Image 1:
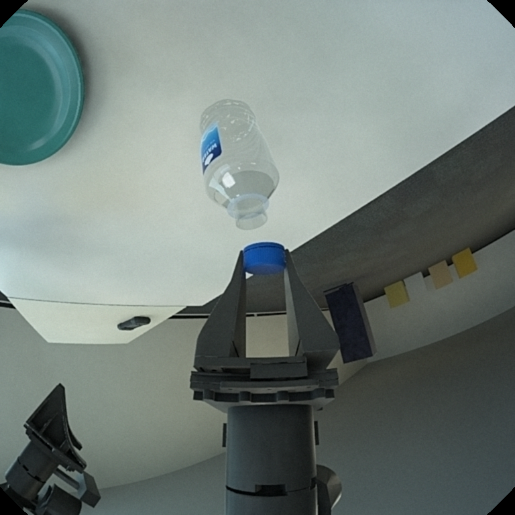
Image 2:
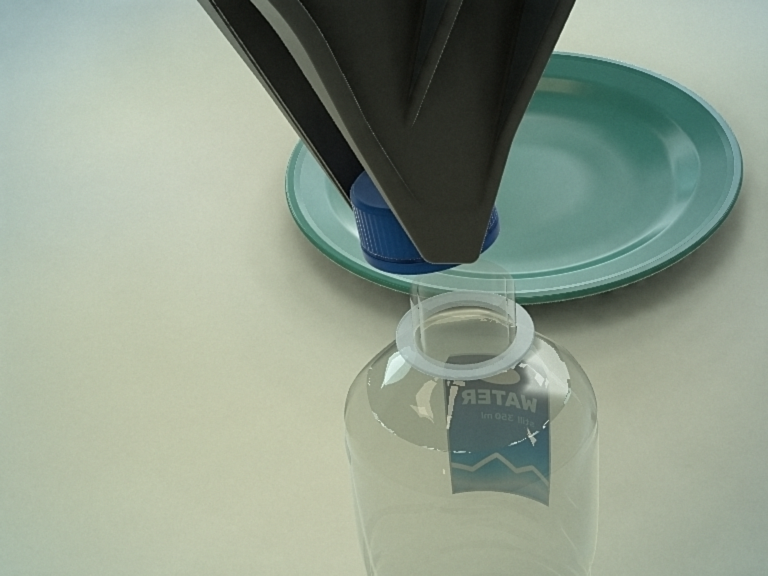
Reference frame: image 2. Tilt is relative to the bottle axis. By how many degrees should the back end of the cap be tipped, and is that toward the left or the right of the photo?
7°, toward the right.
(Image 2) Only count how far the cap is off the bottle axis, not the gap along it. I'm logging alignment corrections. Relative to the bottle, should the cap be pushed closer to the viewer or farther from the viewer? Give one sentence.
It should be pushed farther from the viewer.
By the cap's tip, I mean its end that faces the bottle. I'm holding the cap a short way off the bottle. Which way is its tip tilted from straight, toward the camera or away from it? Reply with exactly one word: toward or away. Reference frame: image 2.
toward
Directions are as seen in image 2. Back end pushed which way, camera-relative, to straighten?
Toward the camera.
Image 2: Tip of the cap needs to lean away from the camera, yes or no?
Yes
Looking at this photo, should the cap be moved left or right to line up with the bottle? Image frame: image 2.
It should be moved right.
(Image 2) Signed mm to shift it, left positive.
-6 mm
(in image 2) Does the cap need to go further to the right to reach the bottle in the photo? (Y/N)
Y
